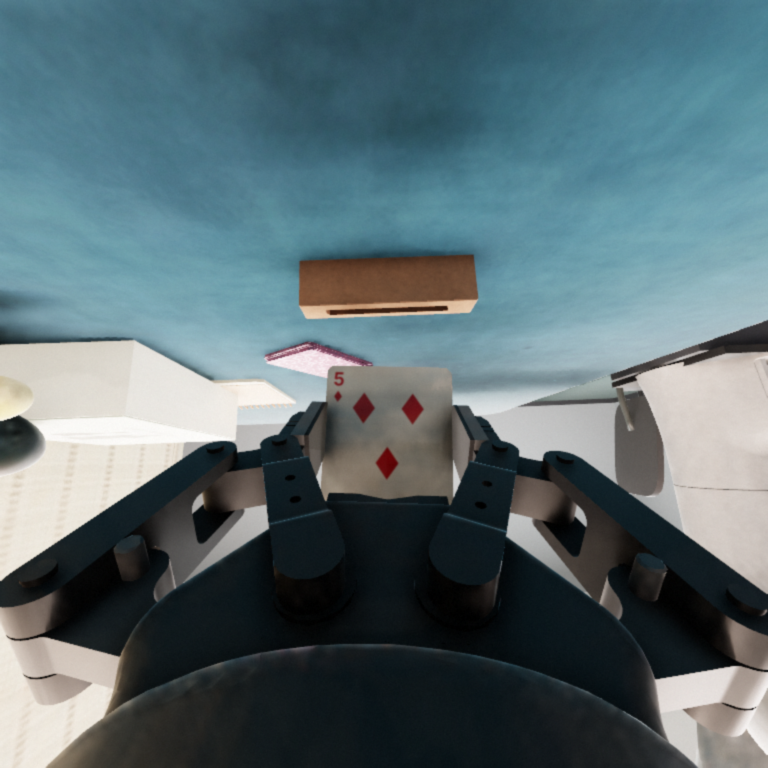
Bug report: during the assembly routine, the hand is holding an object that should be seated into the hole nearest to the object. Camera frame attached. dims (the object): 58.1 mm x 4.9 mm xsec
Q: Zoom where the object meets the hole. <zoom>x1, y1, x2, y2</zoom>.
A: <zoom>210, 260, 520, 570</zoom>
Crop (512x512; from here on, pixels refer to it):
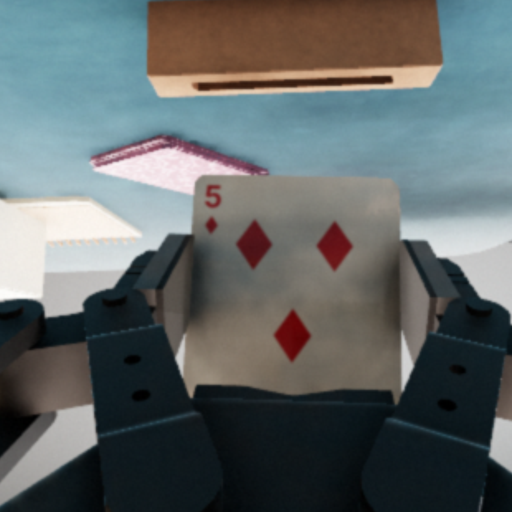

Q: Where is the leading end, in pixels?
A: (297, 177)

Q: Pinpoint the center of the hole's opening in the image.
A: (293, 83)

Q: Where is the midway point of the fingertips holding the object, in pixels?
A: (296, 273)

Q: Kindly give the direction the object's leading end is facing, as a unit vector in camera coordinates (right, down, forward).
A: [0.03, -0.98, 0.20]

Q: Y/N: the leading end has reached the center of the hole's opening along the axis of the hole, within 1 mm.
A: No

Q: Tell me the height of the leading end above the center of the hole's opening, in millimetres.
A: 27.7

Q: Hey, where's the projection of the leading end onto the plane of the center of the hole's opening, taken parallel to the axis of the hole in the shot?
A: (293, 86)

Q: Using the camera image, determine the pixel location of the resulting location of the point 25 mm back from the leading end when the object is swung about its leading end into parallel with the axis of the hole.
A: (302, 265)

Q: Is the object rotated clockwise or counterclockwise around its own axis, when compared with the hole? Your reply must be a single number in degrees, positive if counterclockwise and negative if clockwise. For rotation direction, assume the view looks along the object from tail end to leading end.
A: 1

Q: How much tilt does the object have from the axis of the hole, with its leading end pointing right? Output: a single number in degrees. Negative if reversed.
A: 4

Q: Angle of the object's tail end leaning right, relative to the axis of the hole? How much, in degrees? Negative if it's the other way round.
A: -4
